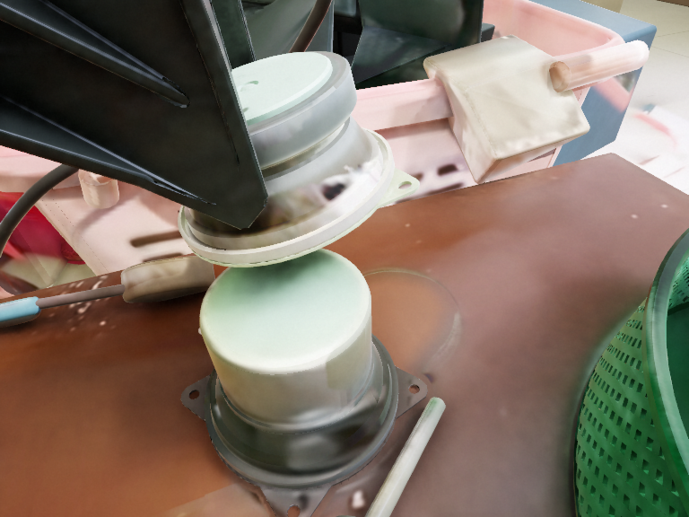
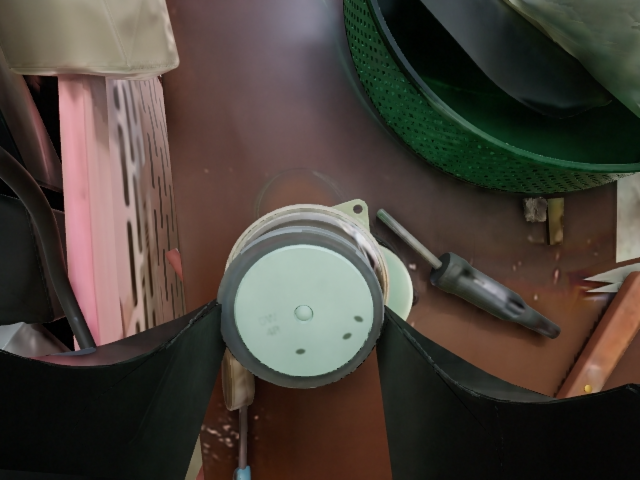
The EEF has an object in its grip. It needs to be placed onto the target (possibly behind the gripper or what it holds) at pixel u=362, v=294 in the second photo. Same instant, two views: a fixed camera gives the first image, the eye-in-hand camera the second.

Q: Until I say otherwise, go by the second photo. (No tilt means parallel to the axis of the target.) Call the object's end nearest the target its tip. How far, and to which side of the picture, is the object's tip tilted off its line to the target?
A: 3° to the right

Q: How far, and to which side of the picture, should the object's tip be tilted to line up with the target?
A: 3° to the left

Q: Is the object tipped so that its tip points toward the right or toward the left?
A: Its tip points toward the right.

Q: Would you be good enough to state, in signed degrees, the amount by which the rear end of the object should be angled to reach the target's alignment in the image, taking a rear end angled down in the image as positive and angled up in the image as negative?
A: -12°

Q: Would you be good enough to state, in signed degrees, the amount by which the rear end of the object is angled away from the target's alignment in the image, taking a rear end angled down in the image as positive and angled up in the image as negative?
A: +12°

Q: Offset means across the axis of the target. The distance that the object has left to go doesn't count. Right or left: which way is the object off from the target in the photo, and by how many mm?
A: Left, 29 mm

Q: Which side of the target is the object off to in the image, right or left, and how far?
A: Left, 29 mm

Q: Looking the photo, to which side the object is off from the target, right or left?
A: Left

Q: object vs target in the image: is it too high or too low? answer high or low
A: high

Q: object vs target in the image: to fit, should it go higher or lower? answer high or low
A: low

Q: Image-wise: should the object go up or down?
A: Down
